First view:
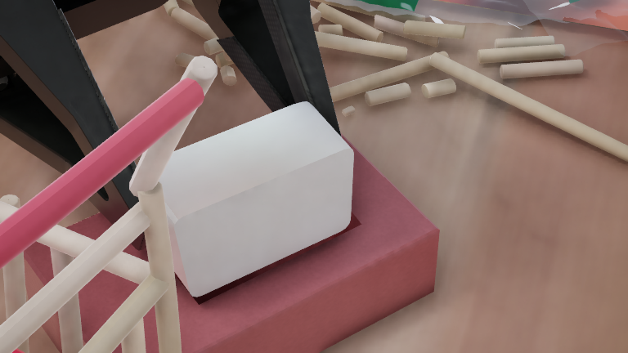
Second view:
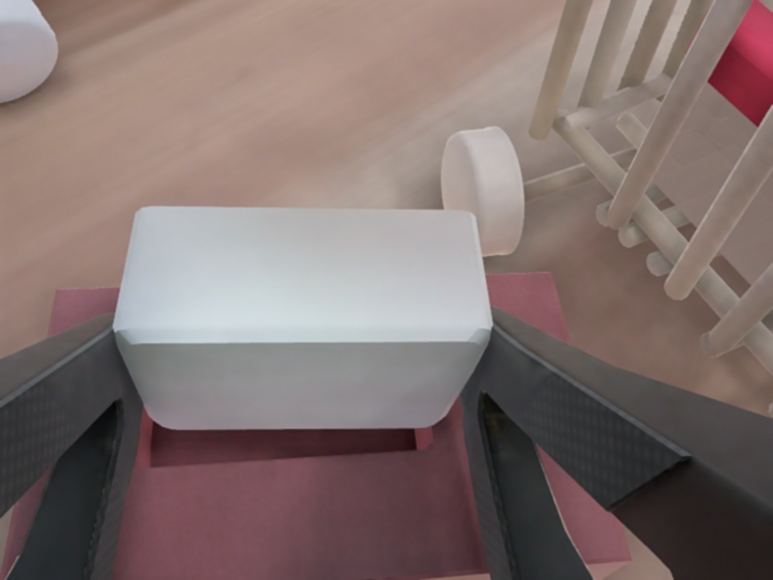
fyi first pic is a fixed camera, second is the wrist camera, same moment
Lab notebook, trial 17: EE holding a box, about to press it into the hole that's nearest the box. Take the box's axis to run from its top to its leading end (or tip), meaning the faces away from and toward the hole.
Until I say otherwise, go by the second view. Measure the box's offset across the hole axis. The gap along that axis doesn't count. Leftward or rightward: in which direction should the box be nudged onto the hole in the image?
Leftward

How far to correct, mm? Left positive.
5 mm

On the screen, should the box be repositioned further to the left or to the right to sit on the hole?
It should be repositioned further to the left.

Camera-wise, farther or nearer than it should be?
Farther

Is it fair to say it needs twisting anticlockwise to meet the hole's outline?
Yes

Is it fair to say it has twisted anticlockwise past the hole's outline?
No

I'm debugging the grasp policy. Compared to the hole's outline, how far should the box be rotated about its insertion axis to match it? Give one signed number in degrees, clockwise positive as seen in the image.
-3°
